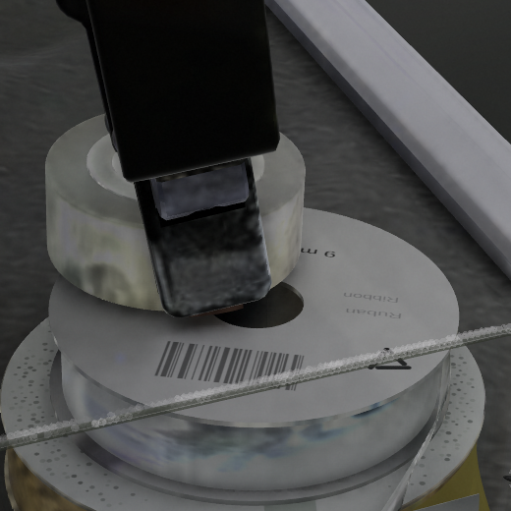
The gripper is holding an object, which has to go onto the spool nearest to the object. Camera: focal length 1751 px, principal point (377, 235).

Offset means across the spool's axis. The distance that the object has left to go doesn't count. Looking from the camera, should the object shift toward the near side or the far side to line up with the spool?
Near side
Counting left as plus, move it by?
-16.6 mm
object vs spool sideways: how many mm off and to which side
16.6 mm, left
